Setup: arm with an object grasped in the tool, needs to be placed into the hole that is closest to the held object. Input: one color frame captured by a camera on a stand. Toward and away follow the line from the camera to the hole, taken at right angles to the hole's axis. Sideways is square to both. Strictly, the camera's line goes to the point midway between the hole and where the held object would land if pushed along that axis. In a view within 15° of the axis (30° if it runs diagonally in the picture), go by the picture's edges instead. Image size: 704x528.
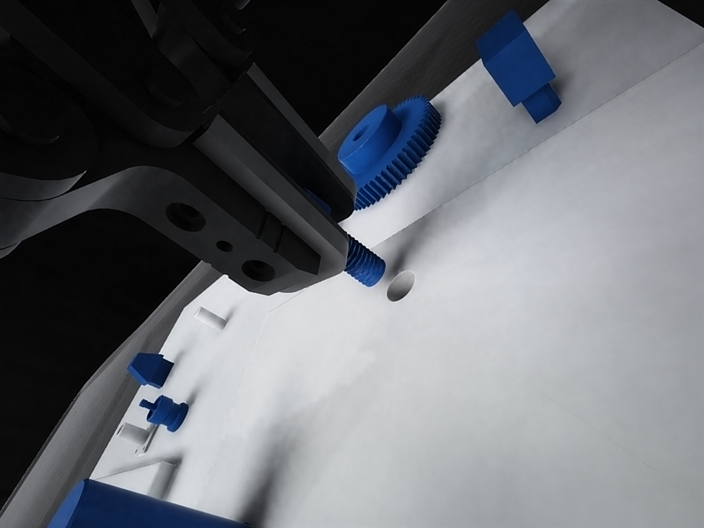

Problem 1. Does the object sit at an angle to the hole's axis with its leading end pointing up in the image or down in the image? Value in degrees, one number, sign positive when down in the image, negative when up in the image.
-2
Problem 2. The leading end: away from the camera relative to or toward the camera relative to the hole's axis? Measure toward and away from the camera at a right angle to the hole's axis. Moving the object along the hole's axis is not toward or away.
away
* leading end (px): x=374, y=273
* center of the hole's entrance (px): x=400, y=285
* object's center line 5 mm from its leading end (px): x=360, y=263
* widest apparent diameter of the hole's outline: 36 px
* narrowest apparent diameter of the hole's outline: 20 px
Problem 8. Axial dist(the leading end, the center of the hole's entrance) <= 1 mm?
no
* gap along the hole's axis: 5 mm
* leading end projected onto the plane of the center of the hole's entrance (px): x=388, y=284
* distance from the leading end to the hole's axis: 5 mm
